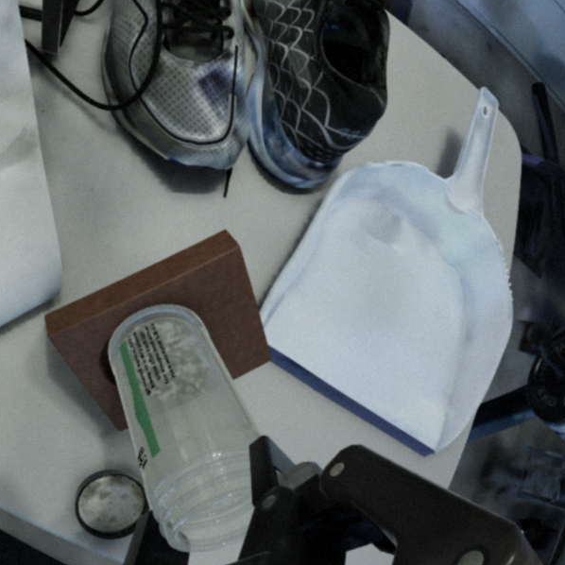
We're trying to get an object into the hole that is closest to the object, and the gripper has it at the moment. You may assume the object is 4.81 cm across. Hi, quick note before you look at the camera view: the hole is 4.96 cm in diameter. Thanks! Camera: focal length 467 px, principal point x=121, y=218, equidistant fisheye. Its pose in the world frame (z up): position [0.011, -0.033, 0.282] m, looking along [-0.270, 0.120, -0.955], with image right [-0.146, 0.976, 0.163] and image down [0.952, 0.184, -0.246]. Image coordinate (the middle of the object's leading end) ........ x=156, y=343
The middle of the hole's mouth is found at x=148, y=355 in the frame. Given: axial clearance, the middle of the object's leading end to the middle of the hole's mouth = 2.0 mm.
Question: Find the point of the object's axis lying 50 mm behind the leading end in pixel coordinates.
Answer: x=187, y=420
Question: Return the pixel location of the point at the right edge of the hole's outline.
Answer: x=195, y=336
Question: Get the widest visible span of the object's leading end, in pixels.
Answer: 99 px
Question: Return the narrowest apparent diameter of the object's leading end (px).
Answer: 72 px
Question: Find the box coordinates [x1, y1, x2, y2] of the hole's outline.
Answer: [99, 316, 195, 389]
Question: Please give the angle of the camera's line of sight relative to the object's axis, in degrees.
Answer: 43.1 degrees
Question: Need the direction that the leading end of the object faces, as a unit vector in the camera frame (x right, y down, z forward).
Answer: [-0.19, -0.42, 0.89]
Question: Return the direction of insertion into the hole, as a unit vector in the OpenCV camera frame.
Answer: [-0.22, -0.44, 0.87]
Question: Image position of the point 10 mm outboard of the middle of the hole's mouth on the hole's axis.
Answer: x=154, y=369
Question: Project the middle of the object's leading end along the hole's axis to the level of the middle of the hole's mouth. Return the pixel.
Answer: x=155, y=340
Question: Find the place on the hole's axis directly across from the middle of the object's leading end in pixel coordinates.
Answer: x=149, y=358
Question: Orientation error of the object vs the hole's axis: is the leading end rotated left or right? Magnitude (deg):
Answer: Right, 0.8 degrees
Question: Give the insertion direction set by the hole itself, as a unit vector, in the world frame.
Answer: [-0.62, -0.19, -0.76]
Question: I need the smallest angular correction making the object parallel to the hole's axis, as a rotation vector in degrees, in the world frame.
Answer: [-2, 1, 1]
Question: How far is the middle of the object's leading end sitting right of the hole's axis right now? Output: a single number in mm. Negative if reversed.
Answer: 5.9
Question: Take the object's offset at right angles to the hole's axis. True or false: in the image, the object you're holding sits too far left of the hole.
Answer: False
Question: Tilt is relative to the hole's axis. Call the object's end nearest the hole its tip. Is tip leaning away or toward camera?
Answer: away
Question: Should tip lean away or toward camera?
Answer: toward
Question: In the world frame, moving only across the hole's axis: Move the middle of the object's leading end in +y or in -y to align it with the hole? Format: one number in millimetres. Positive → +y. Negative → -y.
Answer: -1.1
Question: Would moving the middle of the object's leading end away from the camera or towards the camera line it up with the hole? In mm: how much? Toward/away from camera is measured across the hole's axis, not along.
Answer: Away, 7.8 mm
